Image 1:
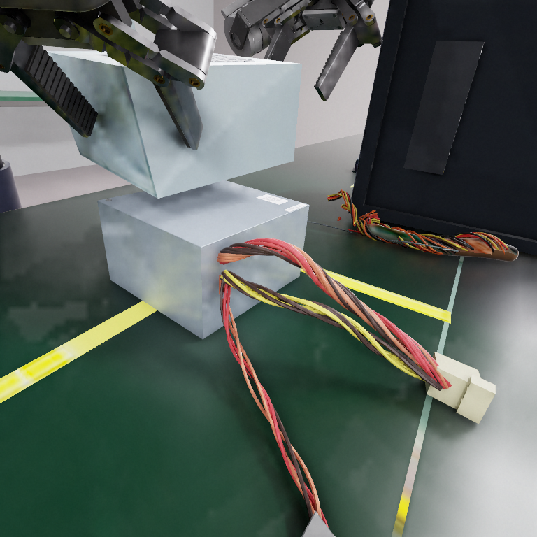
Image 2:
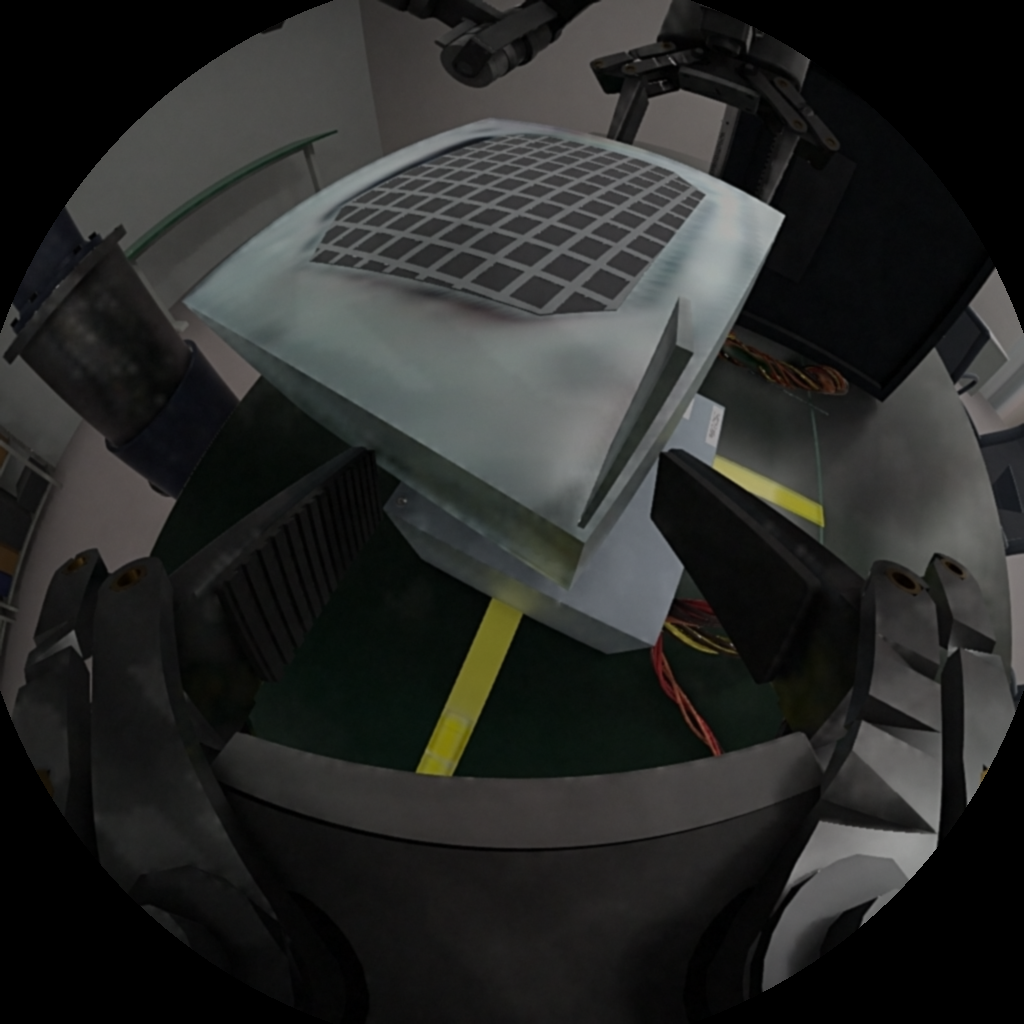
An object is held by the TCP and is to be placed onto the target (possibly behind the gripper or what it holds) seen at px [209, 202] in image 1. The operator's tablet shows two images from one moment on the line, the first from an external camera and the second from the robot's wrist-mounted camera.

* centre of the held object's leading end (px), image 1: (188, 157)
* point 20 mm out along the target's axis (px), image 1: (209, 182)
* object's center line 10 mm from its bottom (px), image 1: (187, 147)
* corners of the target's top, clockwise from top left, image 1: (96, 200), (213, 176), (310, 204), (201, 247)
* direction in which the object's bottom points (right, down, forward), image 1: [-0.05, 0.82, 0.57]
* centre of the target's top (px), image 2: (580, 446)
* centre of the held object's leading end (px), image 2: (522, 360)
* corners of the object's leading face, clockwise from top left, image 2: (305, 413), (492, 241), (713, 341), (573, 597)
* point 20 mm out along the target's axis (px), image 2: (587, 422)
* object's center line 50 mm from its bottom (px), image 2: (523, 274)
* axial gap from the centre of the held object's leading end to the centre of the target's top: 36 mm
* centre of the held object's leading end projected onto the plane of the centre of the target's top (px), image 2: (521, 408)
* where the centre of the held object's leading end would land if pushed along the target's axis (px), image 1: (189, 192)
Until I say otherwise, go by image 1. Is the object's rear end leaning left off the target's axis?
yes
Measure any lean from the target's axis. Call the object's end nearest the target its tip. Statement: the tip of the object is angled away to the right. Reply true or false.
true
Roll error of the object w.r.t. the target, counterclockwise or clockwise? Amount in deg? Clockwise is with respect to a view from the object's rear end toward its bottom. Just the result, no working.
clockwise, 6°
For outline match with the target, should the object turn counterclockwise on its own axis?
yes
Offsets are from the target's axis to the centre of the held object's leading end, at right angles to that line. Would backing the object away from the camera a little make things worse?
Yes
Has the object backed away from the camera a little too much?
Yes
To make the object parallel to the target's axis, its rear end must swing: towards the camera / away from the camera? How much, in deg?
away, 6°
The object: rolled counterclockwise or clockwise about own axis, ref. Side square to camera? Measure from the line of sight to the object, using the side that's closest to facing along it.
counterclockwise
